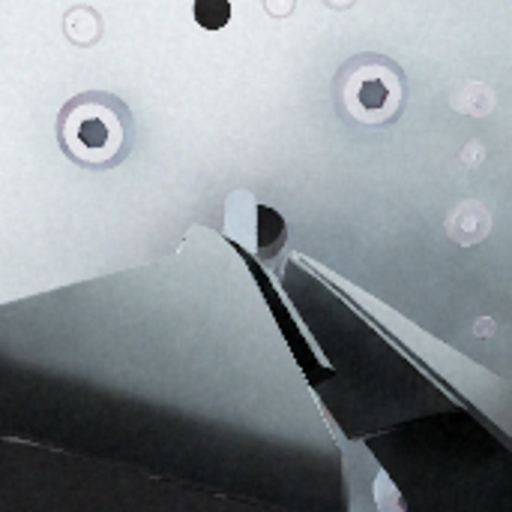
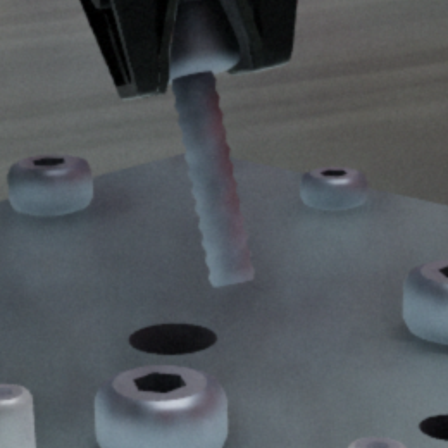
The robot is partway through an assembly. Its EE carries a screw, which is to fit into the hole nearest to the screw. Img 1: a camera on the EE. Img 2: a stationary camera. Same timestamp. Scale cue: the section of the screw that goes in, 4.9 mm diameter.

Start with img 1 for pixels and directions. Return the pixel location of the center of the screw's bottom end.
[240, 200]
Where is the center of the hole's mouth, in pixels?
[258, 233]
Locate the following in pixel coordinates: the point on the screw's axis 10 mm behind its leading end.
[239, 235]
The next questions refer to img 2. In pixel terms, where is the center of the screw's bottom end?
[233, 283]
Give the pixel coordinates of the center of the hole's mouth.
[172, 338]
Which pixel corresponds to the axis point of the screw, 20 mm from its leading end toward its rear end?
[197, 102]
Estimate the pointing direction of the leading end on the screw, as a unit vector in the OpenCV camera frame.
[0.19, 0.98, -0.01]
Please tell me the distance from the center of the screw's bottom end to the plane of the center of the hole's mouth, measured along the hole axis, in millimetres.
8
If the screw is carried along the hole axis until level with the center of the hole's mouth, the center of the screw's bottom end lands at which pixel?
[234, 351]
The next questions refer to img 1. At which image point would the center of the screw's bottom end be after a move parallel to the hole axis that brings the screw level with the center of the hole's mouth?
[240, 190]
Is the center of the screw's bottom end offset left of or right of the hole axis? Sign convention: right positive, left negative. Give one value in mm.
-3
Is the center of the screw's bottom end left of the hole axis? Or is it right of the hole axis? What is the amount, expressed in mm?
3 mm left
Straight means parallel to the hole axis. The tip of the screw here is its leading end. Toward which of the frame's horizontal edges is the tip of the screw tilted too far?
Toward the top edge
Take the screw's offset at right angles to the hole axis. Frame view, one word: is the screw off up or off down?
up
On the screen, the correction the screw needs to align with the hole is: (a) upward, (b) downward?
(b) downward
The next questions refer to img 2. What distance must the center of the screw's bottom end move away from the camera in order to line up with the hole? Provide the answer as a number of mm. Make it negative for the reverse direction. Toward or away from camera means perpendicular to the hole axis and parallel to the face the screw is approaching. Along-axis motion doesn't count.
4
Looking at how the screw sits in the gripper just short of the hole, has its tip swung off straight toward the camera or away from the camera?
Its tip has swung 17° toward the camera.
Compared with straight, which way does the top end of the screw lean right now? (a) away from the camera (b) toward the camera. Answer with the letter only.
a
